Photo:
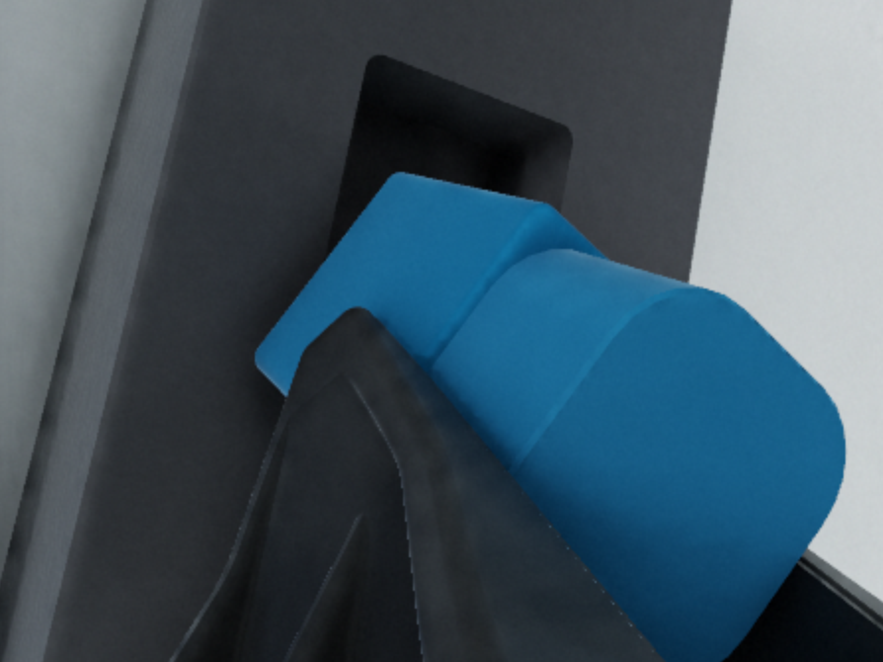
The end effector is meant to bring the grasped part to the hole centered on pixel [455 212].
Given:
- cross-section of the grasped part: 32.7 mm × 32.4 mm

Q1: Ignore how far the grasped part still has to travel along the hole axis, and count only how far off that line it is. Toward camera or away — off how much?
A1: 12 mm toward the camera.
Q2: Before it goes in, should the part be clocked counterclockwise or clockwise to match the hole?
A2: counterclockwise
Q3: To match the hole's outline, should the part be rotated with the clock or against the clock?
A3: against
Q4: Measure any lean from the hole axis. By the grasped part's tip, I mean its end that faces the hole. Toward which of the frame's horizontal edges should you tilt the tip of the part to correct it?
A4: Toward the bottom edge
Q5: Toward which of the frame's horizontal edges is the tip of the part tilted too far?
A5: Toward the top edge
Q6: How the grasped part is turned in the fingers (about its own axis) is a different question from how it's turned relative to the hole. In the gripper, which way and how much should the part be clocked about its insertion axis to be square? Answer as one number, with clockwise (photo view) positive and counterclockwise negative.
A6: -15°
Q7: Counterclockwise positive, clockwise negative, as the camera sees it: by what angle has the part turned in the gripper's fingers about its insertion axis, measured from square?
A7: -15°
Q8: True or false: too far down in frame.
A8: True
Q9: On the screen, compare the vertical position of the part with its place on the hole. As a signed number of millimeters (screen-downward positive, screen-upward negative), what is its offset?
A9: +17 mm
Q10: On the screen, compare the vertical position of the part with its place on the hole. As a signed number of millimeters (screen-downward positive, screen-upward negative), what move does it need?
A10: -17 mm
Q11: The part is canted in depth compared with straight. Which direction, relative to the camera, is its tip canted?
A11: Away from the camera
